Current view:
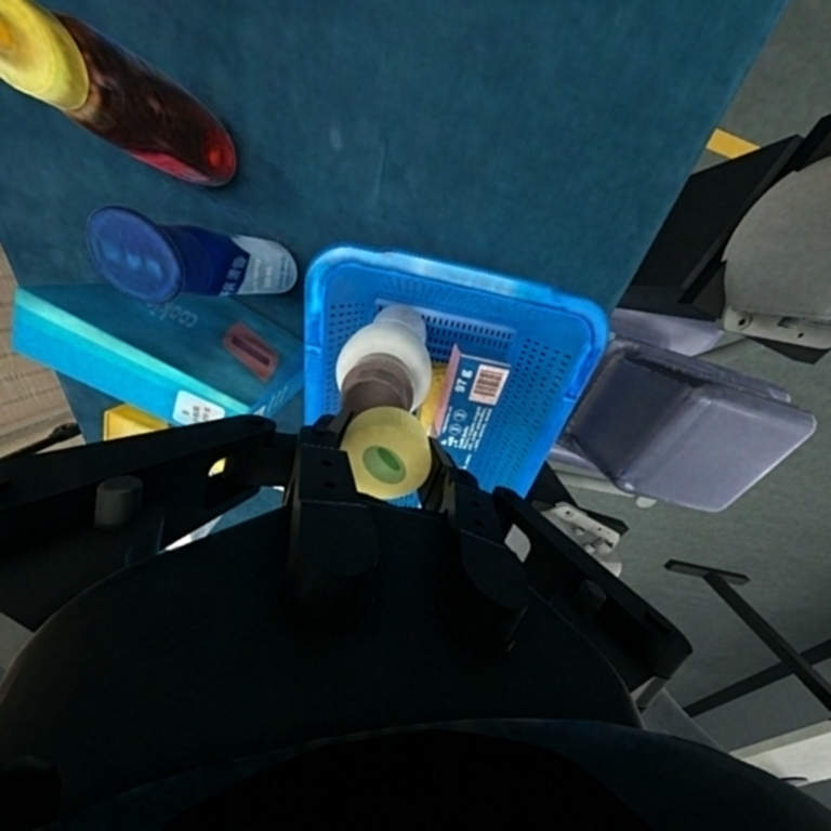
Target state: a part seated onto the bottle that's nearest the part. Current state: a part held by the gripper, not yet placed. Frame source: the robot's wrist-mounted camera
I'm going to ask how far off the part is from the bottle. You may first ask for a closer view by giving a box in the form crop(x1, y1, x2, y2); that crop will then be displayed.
crop(280, 300, 460, 480)
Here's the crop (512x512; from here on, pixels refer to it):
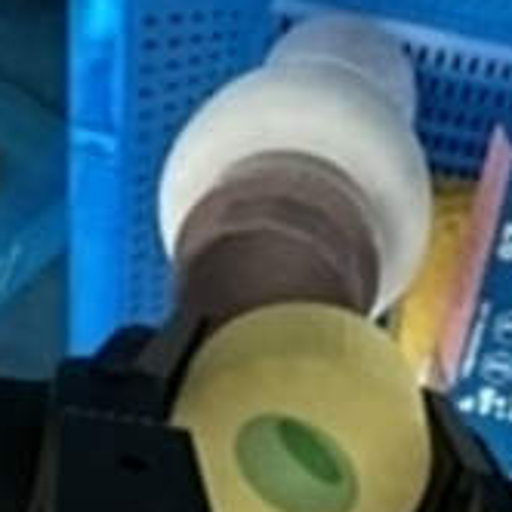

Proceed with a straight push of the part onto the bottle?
No. Swing the part's tail end 3° left, pivoting on its leading end. Move the part 11.1 mm left and 8.1 mm to the near side. Then slide it straight on.
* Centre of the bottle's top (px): (265, 308)
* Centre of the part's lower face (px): (304, 405)
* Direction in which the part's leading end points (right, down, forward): [-0.04, -0.46, 0.89]
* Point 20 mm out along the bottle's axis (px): (245, 363)
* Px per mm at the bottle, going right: 5.5
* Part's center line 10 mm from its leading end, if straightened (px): (297, 439)
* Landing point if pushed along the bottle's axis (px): (313, 360)
